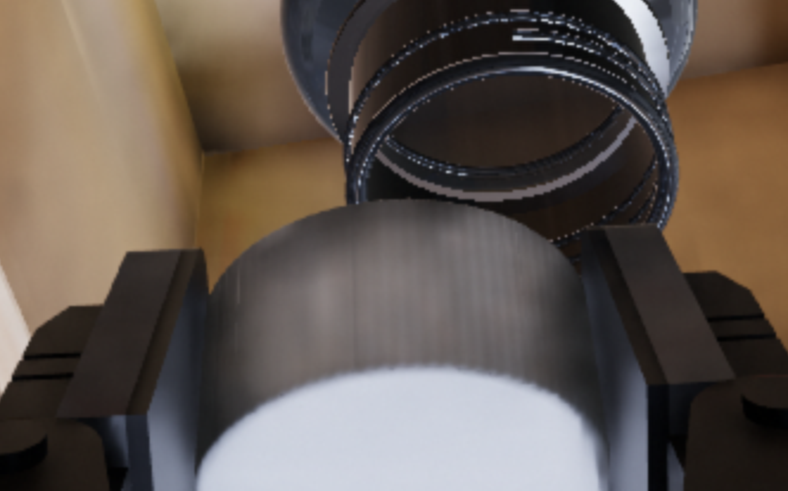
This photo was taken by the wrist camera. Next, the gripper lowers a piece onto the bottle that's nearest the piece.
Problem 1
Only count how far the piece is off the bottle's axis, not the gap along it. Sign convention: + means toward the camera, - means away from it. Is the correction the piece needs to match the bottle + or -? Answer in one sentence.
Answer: The correction is +.
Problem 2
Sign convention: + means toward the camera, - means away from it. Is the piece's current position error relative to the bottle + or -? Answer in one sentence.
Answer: The error is -.
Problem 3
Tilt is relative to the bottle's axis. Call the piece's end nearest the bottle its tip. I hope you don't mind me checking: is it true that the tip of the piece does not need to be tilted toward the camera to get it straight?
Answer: Yes
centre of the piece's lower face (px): (397, 329)
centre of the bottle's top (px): (513, 196)
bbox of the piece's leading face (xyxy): [201, 197, 588, 442]
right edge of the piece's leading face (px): (589, 312)
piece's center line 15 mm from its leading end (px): (403, 464)
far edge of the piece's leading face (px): (412, 441)
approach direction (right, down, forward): [-0.07, -0.57, 0.82]
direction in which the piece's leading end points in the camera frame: [-0.07, -0.66, 0.75]
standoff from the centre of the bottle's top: 8.8 mm
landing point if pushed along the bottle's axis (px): (394, 265)
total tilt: 6°
